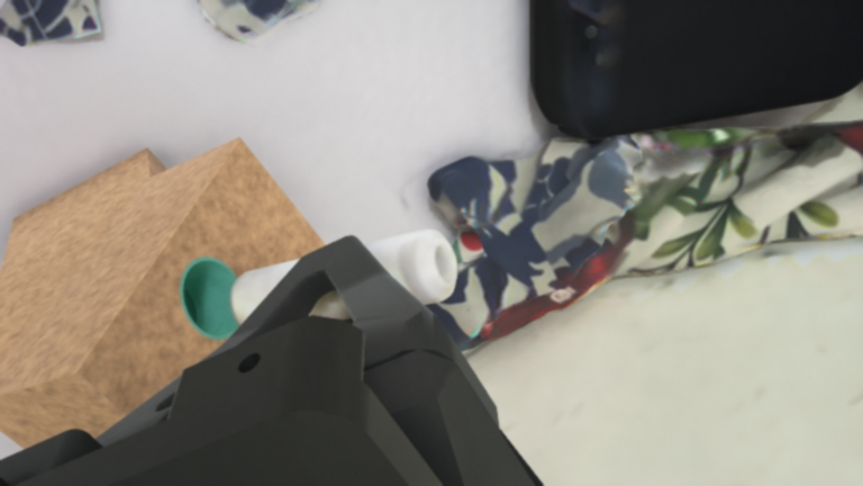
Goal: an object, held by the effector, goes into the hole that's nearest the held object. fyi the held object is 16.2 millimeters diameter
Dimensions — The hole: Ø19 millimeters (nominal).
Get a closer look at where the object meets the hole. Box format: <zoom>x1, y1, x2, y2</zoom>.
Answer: <zoom>130, 110, 470, 450</zoom>
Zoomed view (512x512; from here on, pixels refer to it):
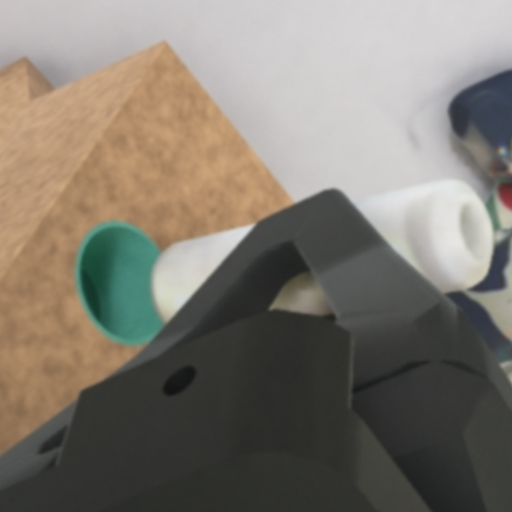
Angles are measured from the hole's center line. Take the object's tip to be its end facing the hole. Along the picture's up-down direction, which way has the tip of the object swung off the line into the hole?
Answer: Upward
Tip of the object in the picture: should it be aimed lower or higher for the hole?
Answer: lower
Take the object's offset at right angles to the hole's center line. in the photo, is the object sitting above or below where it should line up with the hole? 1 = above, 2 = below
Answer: 2
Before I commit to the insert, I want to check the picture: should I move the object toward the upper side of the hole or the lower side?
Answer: Move it toward the upper side in the picture.
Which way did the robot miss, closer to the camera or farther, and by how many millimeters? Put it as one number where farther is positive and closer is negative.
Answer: +7.2 mm
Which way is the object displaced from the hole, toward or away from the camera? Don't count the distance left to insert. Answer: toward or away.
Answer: away
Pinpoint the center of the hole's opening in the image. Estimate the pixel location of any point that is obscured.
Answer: x=126, y=282
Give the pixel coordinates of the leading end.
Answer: x=176, y=292
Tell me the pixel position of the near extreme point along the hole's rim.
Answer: x=83, y=295
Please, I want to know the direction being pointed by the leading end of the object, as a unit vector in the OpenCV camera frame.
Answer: [-0.85, 0.19, 0.48]
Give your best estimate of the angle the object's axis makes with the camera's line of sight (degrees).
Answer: 47
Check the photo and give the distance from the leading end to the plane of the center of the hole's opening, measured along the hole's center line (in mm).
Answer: 3.1
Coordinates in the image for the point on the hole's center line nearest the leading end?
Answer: x=139, y=278
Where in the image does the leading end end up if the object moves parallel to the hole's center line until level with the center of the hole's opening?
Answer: x=163, y=296
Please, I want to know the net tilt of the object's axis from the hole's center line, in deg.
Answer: 4
